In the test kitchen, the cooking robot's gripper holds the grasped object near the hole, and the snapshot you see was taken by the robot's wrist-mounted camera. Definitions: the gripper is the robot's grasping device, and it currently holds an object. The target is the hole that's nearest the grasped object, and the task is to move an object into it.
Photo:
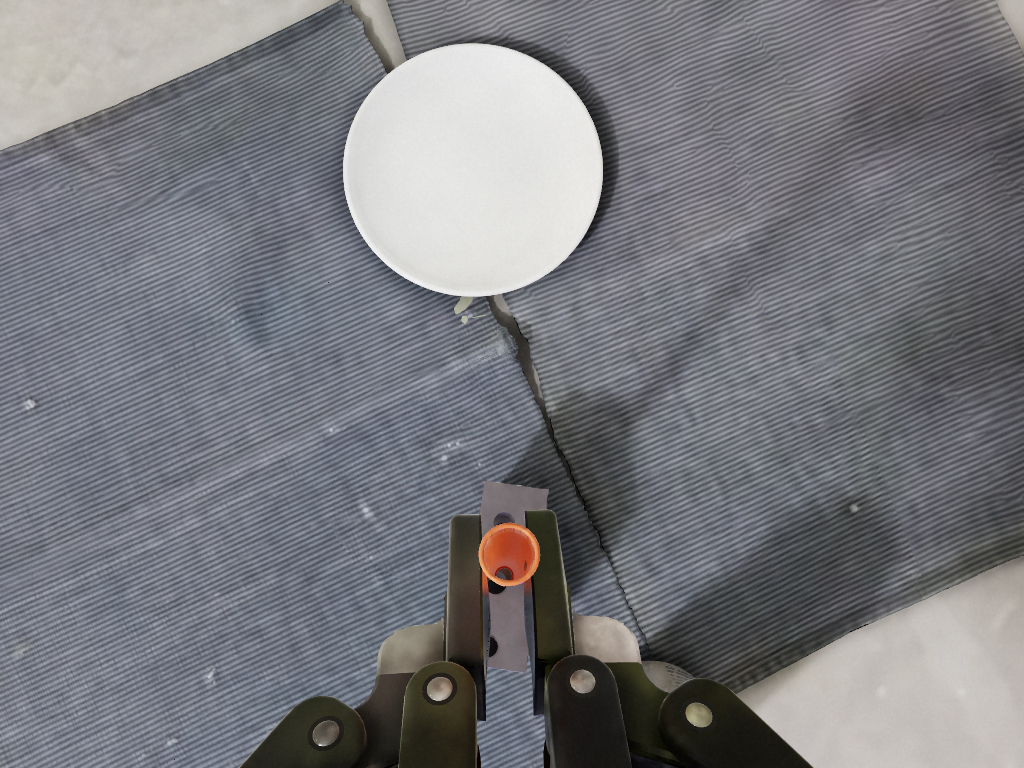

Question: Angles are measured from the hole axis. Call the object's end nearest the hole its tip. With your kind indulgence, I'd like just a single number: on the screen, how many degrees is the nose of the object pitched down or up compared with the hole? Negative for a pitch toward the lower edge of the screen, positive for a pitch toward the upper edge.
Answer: +6°
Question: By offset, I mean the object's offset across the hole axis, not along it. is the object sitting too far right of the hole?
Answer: yes
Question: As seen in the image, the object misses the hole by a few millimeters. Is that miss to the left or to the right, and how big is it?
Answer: To the right, 3.7 mm
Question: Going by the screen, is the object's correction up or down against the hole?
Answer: The correction is down on the screen.
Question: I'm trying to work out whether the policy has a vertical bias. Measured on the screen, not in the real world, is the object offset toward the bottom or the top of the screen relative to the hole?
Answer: Top
